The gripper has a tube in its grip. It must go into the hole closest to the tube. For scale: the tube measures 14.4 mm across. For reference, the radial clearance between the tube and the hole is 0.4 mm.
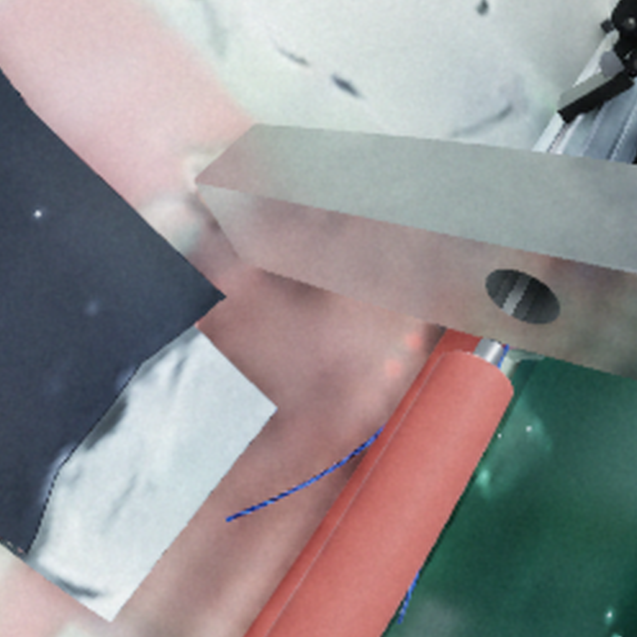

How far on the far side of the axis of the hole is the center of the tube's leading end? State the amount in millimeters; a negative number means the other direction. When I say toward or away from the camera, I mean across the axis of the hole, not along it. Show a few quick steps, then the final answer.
Leading end at (493, 345), hole at (522, 297)
Gap along the axis ≈ 10.0 mm
Pushed straight in, it lands at (515, 304)
Its miss has a component of 9.3 px away from the camera
Scale that way ≈ 2.89 px/mm
Offset = 9.3 / 2.89 = 3.2 mm
Answer: +3.2
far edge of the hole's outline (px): (511, 316)
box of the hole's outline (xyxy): [485, 269, 560, 324]
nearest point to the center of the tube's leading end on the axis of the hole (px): (499, 339)
